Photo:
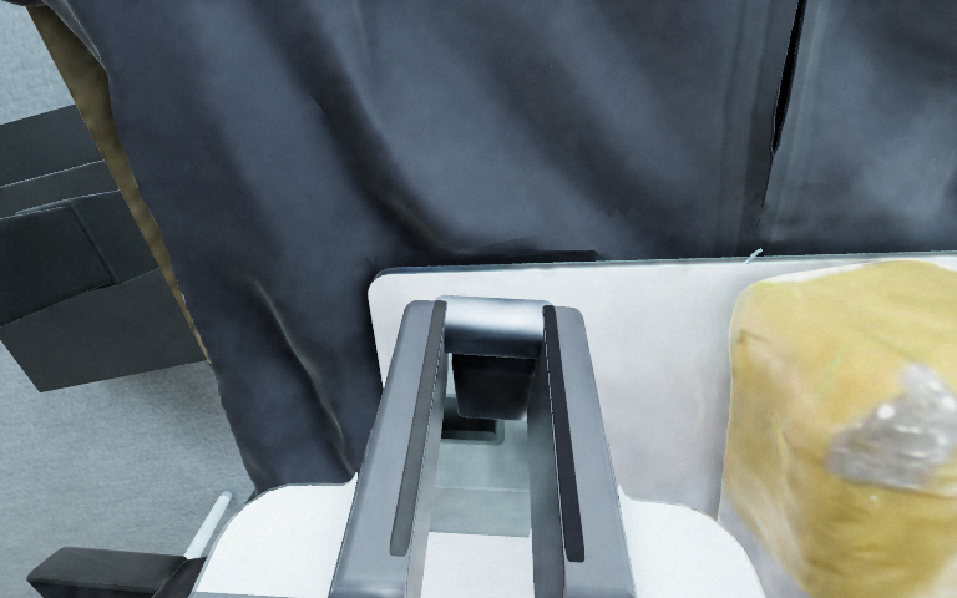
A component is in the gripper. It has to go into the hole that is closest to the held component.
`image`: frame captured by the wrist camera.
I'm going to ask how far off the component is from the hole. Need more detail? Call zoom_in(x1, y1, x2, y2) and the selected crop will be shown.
zoom_in(350, 270, 610, 530)
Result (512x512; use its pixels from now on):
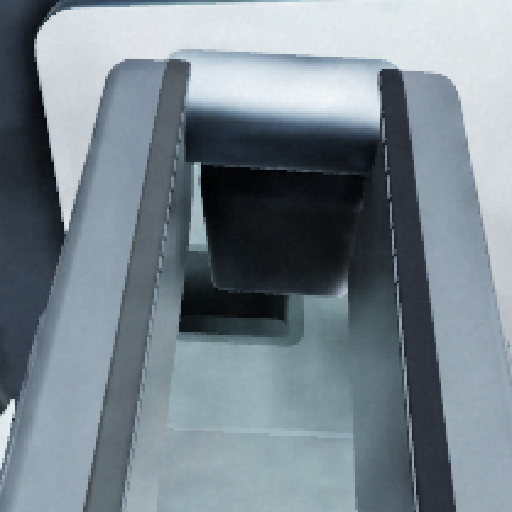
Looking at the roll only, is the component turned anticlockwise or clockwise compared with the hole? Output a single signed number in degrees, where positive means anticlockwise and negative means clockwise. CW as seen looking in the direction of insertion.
-1.1
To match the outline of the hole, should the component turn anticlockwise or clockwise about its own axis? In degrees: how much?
1.1° anticlockwise
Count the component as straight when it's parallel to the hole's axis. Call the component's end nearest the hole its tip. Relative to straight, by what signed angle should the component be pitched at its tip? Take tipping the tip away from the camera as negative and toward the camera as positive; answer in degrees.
+1.9°
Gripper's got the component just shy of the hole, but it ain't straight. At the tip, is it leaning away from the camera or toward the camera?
Away
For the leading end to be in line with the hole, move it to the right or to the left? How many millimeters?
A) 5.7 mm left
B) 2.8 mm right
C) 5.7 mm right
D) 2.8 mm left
A
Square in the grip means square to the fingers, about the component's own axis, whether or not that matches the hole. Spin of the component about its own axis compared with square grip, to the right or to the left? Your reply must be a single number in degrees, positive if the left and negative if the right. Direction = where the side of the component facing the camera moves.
1.4
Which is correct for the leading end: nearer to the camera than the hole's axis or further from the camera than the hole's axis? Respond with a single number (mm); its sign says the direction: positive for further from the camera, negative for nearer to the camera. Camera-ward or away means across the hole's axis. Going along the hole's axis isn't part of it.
-4.0
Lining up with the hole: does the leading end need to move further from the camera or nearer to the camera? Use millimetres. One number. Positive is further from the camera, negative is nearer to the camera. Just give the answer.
4.0
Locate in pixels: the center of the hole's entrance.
(226, 292)
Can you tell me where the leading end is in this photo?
(280, 259)
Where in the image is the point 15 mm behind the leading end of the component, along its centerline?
(283, 165)
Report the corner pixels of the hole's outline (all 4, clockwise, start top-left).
(166, 250), (292, 255), (290, 338), (154, 331)
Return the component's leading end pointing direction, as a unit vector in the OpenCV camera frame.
[0.01, 0.70, 0.71]
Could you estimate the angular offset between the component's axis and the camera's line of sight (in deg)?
30.6
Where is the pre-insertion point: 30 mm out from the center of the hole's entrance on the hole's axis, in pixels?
(215, 106)
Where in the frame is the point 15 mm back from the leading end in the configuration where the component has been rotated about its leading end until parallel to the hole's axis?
(283, 160)
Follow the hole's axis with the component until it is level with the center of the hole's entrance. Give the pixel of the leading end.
(278, 324)
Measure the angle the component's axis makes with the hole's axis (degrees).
1.9
